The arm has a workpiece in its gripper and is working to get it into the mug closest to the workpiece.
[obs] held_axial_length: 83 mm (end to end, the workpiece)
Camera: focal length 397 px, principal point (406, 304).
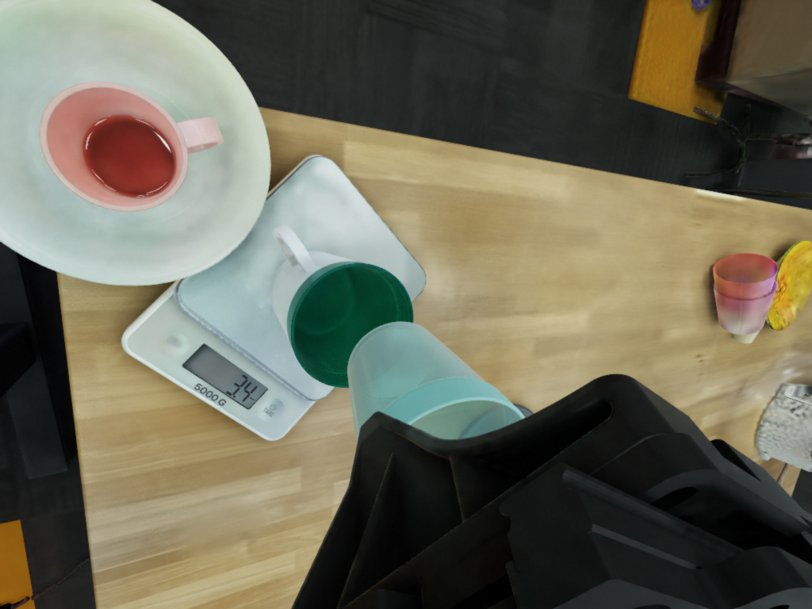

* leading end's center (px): (393, 361)
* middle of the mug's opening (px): (357, 327)
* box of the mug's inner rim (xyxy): [294, 266, 411, 385]
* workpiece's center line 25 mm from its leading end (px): (407, 387)
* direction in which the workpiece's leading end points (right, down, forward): [-0.32, -0.43, 0.85]
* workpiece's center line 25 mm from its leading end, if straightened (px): (413, 378)
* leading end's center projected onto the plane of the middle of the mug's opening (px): (386, 355)

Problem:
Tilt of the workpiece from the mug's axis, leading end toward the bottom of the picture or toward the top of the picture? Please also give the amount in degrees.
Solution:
10.8 degrees up

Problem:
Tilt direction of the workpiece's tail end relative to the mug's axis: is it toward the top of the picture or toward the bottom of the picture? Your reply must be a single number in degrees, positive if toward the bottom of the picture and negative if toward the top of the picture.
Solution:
10.8

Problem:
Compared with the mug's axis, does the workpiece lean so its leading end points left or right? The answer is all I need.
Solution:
right

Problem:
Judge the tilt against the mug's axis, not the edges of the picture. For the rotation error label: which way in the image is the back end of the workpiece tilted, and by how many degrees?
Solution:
Left, 7.9°

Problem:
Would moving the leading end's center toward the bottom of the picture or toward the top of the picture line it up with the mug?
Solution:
up

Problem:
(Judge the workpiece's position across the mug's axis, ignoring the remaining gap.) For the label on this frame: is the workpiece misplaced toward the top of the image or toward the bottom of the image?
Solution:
Bottom

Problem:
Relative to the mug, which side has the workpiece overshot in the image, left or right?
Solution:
Right

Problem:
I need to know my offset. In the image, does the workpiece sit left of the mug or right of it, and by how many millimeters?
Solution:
Right of it, 18.1 mm
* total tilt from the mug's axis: 13.4 degrees
